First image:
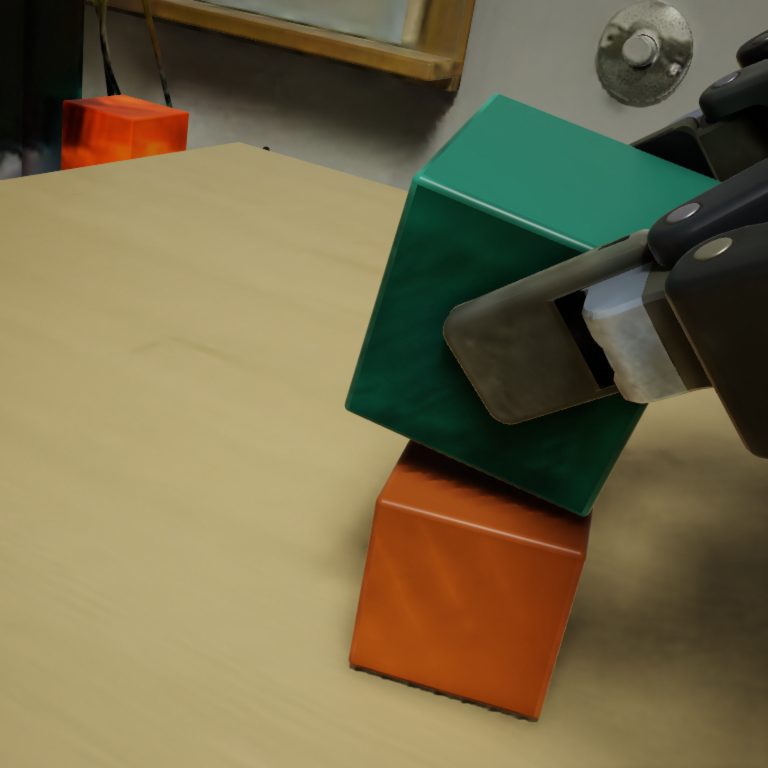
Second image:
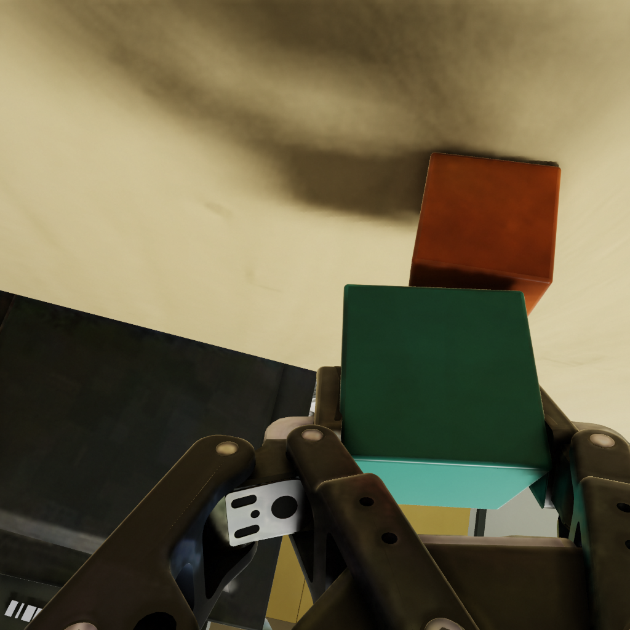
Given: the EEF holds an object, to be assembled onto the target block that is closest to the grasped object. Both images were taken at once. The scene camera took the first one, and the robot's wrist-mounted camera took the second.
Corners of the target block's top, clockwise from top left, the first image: (421, 411), (602, 458), (588, 557), (373, 498)
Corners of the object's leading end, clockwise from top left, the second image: (344, 281), (525, 289), (482, 363), (340, 357)
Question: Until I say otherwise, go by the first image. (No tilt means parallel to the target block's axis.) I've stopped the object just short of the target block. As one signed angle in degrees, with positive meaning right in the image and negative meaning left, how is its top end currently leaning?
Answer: 9°
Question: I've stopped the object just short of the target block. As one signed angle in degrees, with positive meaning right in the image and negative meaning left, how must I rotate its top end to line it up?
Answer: -9°
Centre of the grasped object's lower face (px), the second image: (421, 327)
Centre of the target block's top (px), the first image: (496, 476)
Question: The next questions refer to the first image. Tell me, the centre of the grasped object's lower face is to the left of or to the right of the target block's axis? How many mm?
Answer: 3.7 mm left
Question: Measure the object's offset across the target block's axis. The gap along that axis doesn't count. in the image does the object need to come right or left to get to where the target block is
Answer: right
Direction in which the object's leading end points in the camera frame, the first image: [-0.26, 0.77, 0.58]
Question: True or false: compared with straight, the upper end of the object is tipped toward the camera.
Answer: True
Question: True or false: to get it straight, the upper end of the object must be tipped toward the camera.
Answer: False
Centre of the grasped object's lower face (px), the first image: (495, 396)
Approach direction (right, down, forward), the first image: [-0.15, 0.90, 0.41]
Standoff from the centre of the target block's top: 10.6 mm
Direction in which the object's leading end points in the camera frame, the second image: [0.06, -0.87, 0.50]
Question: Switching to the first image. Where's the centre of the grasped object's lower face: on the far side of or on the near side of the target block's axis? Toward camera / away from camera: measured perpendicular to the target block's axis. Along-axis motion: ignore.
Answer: Far side
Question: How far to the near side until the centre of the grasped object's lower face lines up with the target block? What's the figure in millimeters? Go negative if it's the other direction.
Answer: 13.6
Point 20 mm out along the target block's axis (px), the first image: (517, 385)
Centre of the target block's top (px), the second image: (470, 298)
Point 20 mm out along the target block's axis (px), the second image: (462, 359)
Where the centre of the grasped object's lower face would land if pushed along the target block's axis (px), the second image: (426, 297)
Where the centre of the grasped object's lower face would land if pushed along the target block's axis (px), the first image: (485, 442)
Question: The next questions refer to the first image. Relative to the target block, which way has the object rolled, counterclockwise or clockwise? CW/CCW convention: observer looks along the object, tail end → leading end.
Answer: Clockwise
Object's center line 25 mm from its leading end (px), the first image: (538, 296)
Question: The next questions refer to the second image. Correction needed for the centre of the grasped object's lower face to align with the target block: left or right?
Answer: Right
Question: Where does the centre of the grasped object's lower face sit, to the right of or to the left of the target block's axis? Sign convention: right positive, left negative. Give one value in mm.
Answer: -13.6
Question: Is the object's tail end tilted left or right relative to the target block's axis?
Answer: Right
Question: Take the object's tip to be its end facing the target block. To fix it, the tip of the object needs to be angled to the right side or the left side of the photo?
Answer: It needs to be angled to the right side.
